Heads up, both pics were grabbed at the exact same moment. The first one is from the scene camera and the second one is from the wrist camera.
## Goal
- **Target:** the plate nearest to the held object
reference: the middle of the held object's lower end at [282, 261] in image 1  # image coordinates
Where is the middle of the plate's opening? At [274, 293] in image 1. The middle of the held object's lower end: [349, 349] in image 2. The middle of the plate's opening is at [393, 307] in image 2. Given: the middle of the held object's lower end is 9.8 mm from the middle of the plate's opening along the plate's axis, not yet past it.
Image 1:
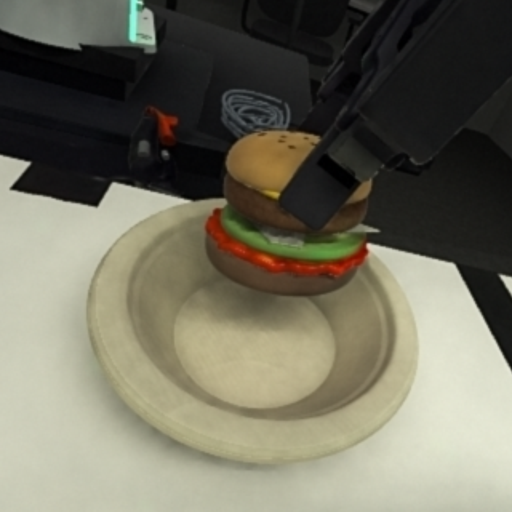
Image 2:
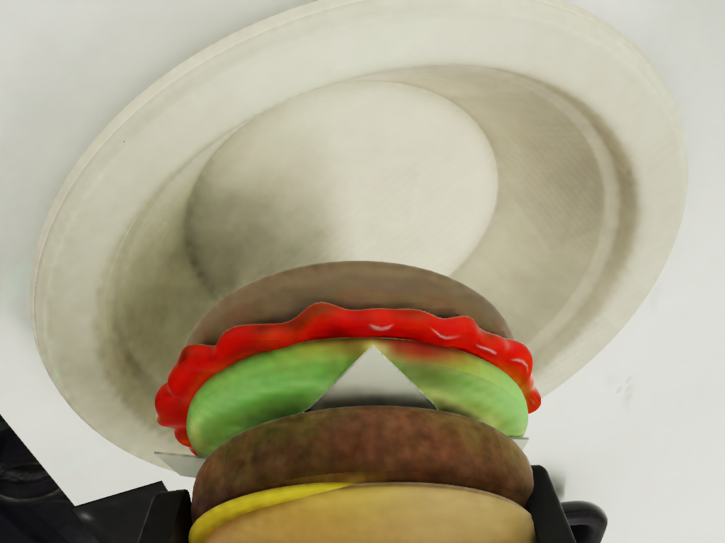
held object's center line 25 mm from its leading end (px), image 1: [289, 215]
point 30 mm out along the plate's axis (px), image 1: [291, 247]
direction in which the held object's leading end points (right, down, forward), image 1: [-0.19, 0.89, 0.41]
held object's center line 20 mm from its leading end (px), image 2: [351, 429]
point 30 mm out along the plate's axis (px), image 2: [433, 407]
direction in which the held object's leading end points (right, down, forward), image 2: [-0.04, -0.80, 0.60]
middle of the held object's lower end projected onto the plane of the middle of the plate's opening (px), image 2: [339, 318]
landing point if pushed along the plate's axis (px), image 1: [277, 275]
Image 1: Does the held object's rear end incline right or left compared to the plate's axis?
left
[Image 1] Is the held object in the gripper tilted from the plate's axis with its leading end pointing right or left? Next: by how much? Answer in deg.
9° right
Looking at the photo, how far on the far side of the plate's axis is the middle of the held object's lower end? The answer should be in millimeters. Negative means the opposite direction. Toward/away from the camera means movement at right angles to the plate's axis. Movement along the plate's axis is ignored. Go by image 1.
13.6
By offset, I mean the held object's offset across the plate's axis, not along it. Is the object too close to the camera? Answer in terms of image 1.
No.
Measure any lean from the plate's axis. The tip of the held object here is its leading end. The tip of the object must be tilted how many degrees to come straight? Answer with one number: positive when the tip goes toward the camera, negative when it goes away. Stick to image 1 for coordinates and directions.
-12°
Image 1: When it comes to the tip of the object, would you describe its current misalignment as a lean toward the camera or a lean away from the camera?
Toward
